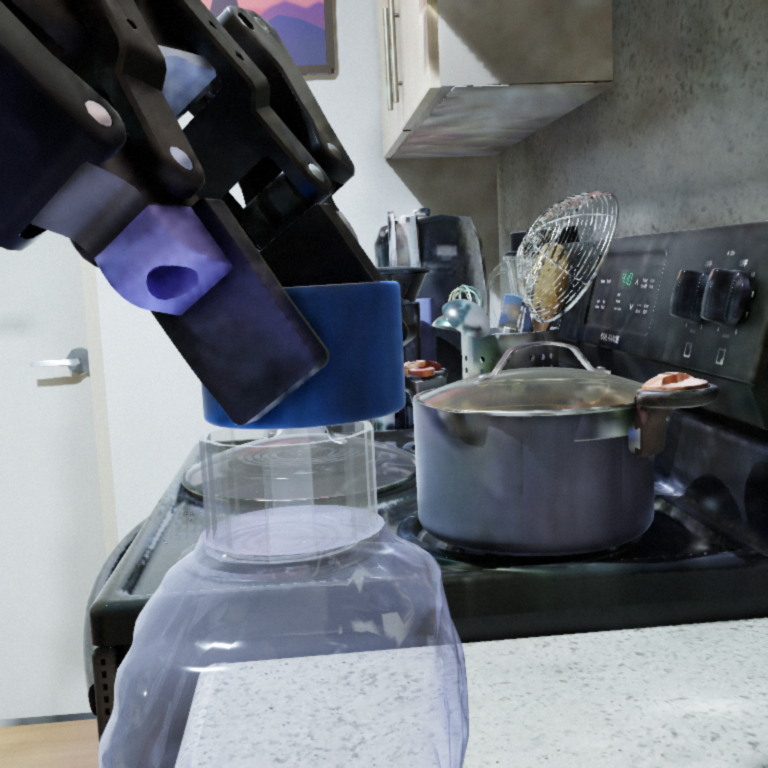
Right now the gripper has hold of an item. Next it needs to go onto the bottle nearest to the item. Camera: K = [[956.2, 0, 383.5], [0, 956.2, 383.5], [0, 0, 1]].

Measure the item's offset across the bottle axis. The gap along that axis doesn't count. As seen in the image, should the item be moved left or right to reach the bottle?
Left
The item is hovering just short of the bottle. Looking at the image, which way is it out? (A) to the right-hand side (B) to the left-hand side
A
